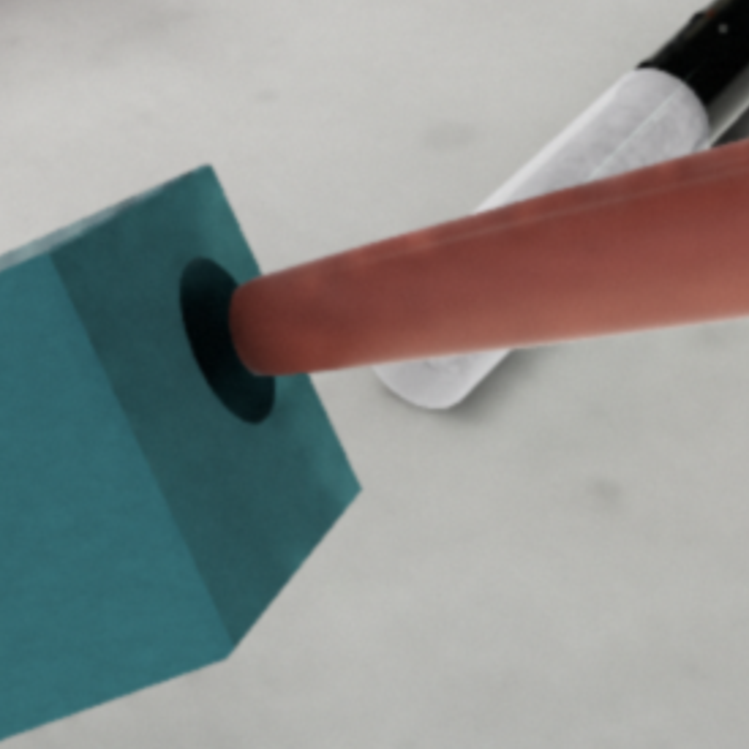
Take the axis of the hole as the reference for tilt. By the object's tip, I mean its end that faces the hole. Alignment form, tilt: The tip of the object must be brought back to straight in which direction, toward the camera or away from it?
The tip must be brought back 4° toward the camera.
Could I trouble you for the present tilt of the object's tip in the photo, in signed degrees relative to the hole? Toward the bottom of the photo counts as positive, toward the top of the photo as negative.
-10°
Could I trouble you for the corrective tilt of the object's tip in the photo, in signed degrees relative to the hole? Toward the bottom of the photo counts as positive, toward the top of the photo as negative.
+10°
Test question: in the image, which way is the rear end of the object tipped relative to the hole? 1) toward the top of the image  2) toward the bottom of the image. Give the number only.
2
